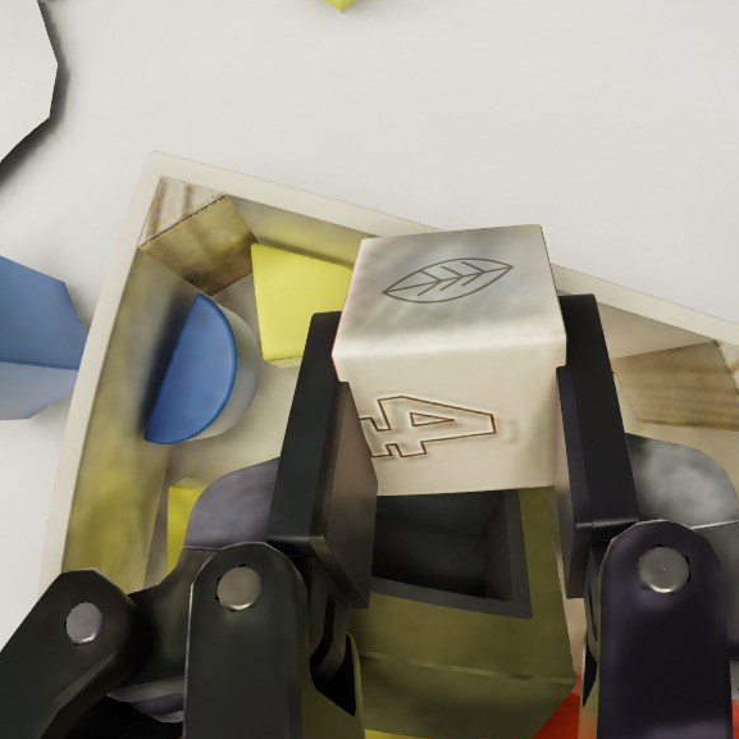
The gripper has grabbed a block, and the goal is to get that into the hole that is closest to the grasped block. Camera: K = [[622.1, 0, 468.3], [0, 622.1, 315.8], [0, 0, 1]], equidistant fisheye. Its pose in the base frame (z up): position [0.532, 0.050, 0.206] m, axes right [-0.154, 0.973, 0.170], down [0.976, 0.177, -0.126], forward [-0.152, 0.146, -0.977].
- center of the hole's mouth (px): (428, 523)
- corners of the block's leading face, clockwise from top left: (388, 374), (543, 363), (563, 487), (372, 499)
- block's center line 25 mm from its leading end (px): (450, 305)
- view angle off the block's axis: 45 deg
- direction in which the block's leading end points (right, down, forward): [0.09, 0.81, 0.58]
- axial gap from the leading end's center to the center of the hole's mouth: 25.6 mm
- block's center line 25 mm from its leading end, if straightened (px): (511, 295)
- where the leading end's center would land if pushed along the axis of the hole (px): (429, 529)
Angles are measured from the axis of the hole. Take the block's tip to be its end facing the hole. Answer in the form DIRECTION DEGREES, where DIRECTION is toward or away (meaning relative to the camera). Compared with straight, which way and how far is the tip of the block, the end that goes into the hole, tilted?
away 15
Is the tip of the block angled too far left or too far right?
Too far right
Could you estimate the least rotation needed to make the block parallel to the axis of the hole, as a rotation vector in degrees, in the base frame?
[-12, -10, -18]
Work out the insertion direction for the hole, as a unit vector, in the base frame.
[0.83, -0.06, -0.55]
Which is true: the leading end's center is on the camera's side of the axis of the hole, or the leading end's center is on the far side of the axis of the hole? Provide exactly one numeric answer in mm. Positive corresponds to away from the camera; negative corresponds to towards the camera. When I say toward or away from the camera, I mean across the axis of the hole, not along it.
-1.5
